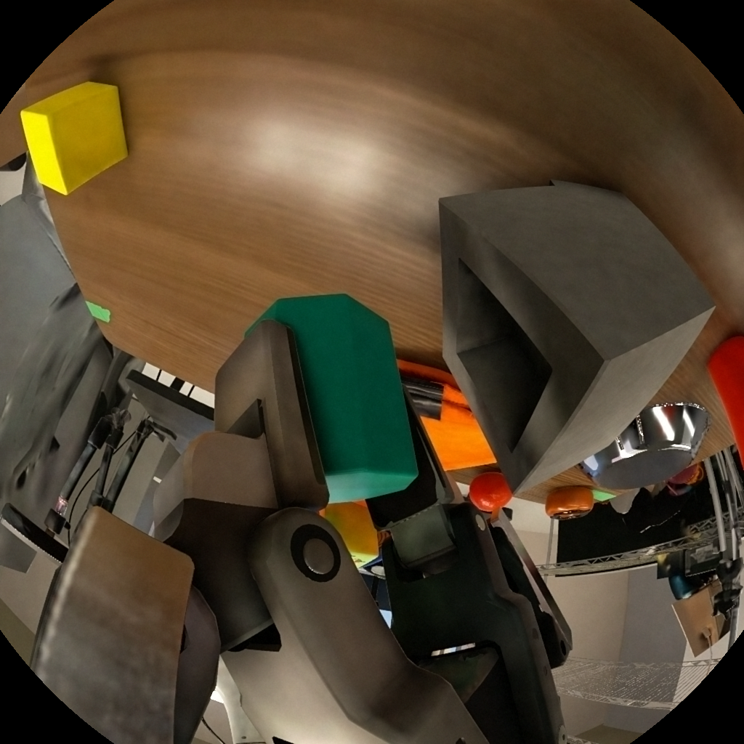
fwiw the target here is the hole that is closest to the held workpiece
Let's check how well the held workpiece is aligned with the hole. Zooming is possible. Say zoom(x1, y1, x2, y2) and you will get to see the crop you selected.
zoom(240, 110, 660, 530)
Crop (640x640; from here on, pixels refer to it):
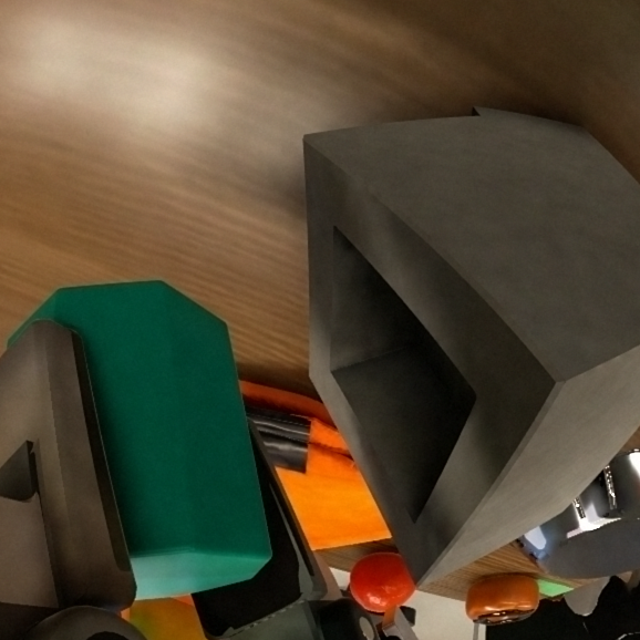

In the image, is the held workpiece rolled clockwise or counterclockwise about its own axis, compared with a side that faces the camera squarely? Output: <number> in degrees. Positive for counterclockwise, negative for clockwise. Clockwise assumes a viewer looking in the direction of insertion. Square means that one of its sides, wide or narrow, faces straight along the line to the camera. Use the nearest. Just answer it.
24

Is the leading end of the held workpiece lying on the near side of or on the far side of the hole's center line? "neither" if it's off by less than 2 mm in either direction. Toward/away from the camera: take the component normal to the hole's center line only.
neither

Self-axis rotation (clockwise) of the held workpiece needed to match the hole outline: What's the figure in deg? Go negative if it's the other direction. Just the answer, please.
-10

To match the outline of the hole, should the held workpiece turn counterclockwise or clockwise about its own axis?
counterclockwise

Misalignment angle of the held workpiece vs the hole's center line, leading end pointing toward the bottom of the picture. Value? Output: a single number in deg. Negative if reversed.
12

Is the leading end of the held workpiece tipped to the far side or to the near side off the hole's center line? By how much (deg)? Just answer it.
6° to the far side

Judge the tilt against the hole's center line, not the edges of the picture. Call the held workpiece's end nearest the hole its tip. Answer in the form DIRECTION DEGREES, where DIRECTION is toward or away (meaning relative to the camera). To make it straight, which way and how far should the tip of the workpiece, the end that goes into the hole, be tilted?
toward 6

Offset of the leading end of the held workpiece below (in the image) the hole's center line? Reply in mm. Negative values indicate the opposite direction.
3.6

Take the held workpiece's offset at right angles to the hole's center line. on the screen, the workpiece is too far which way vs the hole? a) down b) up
a
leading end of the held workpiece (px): (241, 447)
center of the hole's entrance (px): (381, 378)
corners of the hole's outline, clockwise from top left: (333, 223), (477, 396), (414, 525), (329, 369)
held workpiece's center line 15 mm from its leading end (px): (147, 456)
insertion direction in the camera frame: [0.95, -0.30, 0.03]
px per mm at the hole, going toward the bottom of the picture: 5.8
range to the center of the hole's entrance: 8.3 cm
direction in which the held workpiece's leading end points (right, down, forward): [0.99, -0.08, 0.12]
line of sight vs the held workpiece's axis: 79°

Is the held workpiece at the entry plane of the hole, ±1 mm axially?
no
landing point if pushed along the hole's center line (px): (388, 398)
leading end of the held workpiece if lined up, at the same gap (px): (234, 426)
